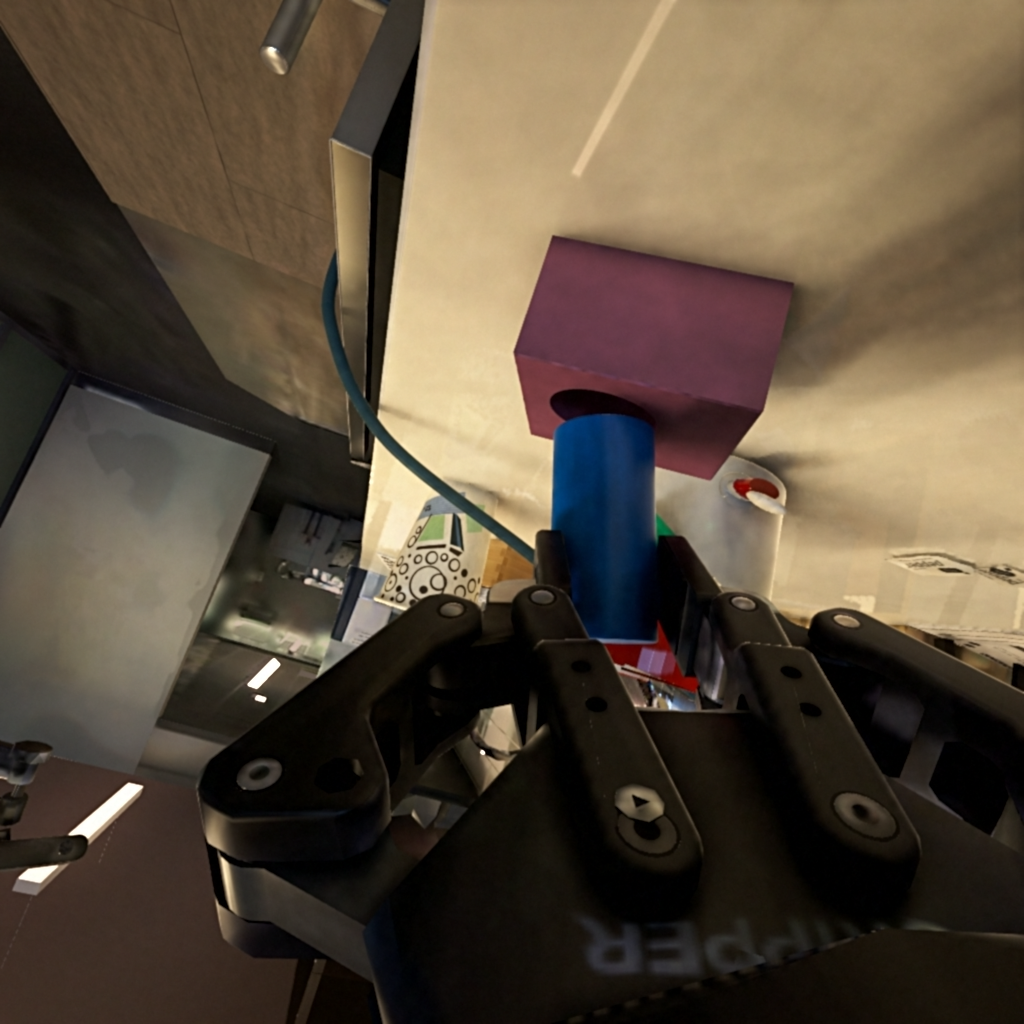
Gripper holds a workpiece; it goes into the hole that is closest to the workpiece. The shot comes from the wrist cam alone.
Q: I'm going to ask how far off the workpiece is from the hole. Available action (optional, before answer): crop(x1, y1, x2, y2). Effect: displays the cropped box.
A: crop(390, 310, 770, 690)
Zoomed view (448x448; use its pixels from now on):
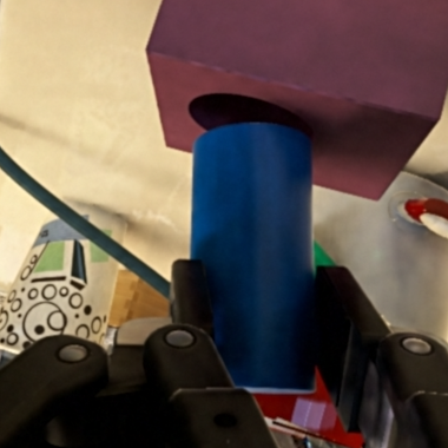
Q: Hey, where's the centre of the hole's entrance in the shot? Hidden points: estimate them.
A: [250, 124]
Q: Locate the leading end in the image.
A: [251, 145]
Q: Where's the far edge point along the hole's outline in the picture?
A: [244, 146]
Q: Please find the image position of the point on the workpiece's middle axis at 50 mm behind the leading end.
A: [250, 344]
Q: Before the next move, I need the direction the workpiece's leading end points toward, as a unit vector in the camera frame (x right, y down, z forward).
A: [0.04, -0.97, 0.24]
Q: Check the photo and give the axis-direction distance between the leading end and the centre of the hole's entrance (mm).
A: 6.2 mm
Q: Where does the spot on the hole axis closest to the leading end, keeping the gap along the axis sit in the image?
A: [243, 146]
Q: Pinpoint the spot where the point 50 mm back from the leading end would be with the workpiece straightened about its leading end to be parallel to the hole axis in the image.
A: [195, 335]
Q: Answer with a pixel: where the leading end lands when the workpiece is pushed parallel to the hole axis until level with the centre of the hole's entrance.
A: [258, 123]
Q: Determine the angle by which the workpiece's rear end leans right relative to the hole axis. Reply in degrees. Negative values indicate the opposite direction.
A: 15.0
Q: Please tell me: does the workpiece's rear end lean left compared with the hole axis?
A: No
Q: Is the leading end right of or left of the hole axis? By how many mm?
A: Right, 1.8 mm
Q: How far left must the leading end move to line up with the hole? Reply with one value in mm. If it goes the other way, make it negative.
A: 1.8
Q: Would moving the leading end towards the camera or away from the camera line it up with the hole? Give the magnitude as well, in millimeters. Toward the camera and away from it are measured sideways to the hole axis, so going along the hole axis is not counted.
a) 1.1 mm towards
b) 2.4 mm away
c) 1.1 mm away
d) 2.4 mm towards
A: b
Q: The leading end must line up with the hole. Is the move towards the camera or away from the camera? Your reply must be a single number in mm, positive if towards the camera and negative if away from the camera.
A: -2.4
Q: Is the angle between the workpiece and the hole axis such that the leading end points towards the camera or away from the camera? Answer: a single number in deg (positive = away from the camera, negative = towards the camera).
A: 2.0
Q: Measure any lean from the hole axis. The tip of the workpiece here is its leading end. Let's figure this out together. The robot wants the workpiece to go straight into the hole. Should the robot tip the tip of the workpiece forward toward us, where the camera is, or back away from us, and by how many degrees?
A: Forward toward us, 2.0 degrees.
